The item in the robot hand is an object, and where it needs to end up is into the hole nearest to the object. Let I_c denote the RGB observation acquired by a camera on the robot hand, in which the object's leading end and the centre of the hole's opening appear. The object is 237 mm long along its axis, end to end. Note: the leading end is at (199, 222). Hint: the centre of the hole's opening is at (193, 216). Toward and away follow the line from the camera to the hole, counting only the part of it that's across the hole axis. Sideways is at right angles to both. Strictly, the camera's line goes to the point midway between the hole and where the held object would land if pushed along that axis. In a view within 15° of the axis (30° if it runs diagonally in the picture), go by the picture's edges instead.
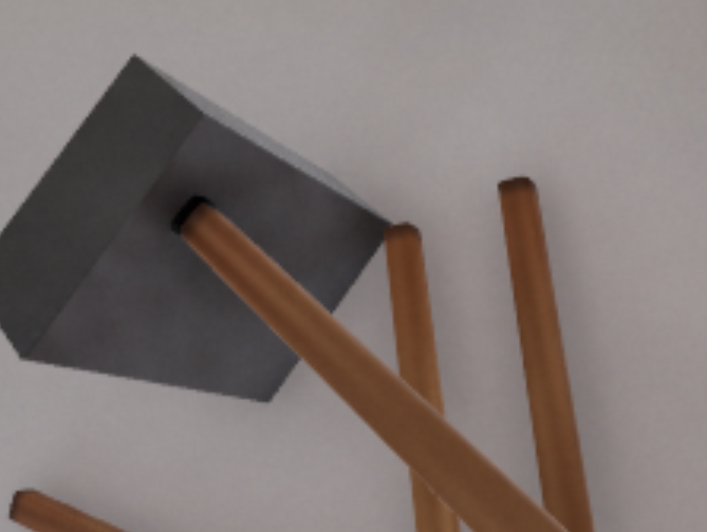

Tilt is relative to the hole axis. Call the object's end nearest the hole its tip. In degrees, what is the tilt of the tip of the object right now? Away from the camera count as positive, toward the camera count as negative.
+4°

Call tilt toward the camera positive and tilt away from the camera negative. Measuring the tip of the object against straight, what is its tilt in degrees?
-4°

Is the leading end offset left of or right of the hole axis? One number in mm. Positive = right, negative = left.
0.1
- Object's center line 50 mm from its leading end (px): (381, 397)
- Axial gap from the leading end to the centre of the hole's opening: 1.2 mm
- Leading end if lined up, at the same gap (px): (196, 220)
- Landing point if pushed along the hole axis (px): (195, 218)
